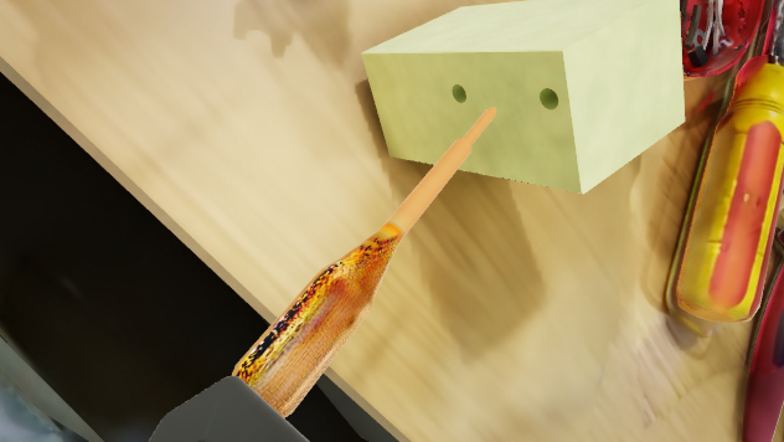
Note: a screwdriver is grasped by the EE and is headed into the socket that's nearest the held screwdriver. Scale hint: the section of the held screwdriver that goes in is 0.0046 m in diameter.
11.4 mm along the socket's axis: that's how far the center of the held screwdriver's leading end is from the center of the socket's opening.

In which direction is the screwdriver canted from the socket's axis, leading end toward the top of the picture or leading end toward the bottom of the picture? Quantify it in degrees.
15.4° up
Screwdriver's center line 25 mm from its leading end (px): [439, 174]
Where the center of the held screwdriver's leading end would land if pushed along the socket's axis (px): [526, 89]
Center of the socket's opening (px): [549, 99]
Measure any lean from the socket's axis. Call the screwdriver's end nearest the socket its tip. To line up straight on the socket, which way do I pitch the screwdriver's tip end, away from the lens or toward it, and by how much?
Toward the lens, 4.4°
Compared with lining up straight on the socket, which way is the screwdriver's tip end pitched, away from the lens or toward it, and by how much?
Away from the lens, 4.4°
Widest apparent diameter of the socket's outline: 23 px
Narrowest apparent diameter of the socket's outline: 17 px
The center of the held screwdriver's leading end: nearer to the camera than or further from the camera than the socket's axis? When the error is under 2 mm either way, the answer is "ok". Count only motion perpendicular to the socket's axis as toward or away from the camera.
Further
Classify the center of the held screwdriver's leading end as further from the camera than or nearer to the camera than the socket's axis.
Further
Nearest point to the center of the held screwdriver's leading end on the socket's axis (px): [517, 118]
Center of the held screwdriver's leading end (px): [494, 108]
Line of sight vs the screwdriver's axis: 45.9°
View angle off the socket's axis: 44.3°
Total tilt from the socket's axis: 16.0°
